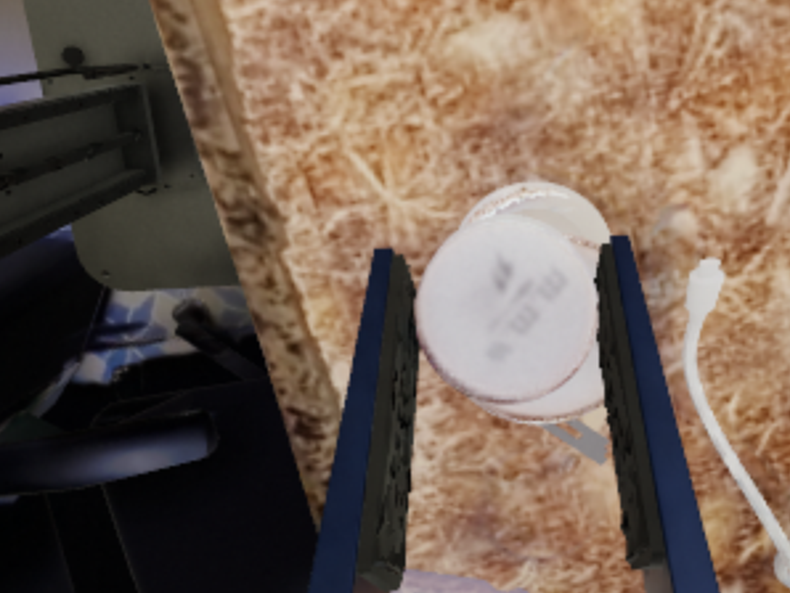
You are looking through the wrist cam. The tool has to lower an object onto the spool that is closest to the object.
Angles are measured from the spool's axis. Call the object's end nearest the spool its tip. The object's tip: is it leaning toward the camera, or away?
away
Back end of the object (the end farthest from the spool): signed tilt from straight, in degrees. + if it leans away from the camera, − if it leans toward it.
-10°
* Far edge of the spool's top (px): (552, 425)
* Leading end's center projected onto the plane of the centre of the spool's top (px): (506, 282)
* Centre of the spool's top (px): (544, 333)
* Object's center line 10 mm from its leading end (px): (506, 314)
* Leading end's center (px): (507, 298)
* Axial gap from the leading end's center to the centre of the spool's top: 7.9 mm
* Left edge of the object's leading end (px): (422, 307)
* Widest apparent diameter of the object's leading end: 171 px
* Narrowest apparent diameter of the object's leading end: 168 px
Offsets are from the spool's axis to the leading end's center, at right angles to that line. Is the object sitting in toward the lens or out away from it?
in
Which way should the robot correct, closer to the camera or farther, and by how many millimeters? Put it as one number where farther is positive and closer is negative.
+14.6 mm
